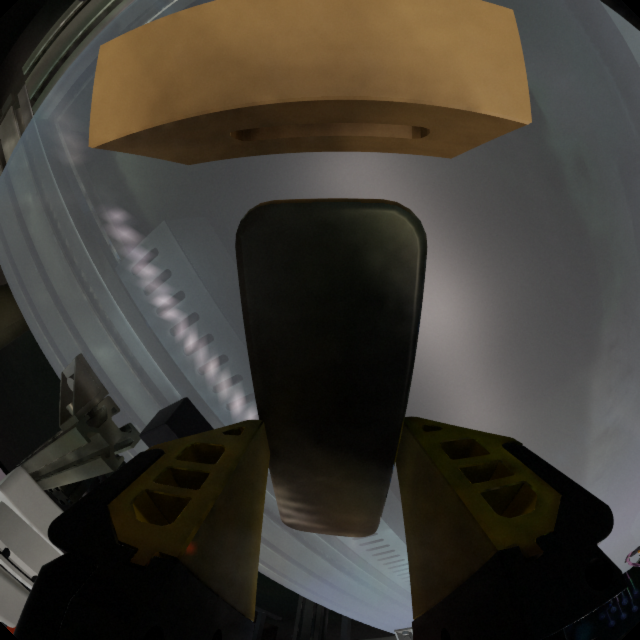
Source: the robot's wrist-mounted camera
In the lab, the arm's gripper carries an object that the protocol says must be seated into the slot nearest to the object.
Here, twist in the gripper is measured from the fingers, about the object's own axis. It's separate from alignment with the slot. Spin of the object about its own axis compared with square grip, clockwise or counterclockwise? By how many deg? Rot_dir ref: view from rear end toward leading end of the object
9 degrees counterclockwise

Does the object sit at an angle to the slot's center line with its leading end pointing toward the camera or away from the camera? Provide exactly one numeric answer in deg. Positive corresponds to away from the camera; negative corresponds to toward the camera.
-4

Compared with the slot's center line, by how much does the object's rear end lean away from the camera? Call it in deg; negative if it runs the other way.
4

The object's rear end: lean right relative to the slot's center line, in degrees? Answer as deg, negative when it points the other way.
0

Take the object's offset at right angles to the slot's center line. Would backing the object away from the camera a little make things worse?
No

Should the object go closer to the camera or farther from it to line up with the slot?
Farther

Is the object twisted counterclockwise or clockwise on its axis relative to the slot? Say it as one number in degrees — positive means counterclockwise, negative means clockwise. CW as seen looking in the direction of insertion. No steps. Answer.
4

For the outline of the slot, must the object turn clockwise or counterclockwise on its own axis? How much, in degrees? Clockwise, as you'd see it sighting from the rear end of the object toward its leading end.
4 degrees clockwise

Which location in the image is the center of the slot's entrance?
[329, 130]

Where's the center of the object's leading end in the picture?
[327, 198]

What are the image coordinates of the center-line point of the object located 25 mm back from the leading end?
[328, 305]

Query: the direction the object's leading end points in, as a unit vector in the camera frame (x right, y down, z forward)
[-0.02, -0.91, -0.41]

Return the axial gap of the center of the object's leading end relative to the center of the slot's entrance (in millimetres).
18.2

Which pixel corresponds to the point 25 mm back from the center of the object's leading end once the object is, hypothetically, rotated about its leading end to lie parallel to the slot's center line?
[327, 307]

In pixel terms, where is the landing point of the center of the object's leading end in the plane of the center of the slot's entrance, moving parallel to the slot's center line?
[326, 119]

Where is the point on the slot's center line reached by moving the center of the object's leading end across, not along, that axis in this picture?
[329, 200]

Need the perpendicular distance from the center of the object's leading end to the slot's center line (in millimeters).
9.1
